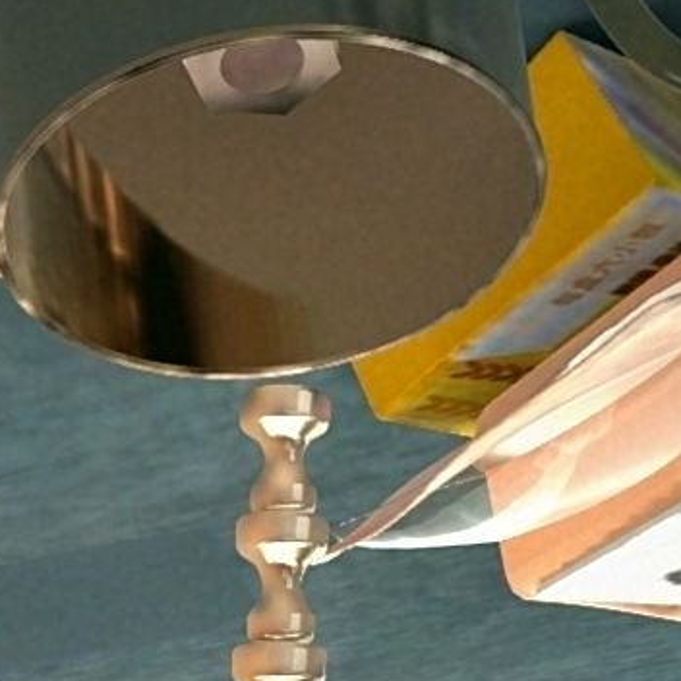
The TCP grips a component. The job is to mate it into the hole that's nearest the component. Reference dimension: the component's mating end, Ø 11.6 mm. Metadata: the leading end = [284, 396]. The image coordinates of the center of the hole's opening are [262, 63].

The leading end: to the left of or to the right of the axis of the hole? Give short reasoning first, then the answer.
Leading end at [284, 396], hole at [262, 63]
Gap along the axis ≈ 55.2 mm
Pushed straight in, it lands at [239, 69]
Its miss has a component of 23.2 px left
Scale that way ≈ 6.87 px/mm
Offset = 23.2 / 6.87 = 3.4 mm
Answer: Left
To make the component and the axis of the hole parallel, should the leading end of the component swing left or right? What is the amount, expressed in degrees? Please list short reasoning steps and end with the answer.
Leading end at [284, 396]
30 mm back along its center line: [281, 629]
If it were straight, that would be at [315, 616]
The difference has a component of 36.7 px left
At about 8.31 px/mm, that's 36.7 / 8.31 = 4.4 mm
Its back end leans asin(4.4 / 30) = 8° that way, so its leading end points right
Answer: Left, 8°
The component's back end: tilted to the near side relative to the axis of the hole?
No
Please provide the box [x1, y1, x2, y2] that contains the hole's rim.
[219, 31, 304, 93]
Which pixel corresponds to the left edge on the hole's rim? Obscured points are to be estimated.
[219, 70]
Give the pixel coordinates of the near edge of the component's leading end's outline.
[281, 382]
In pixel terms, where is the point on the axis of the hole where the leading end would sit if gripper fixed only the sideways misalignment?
[310, 390]
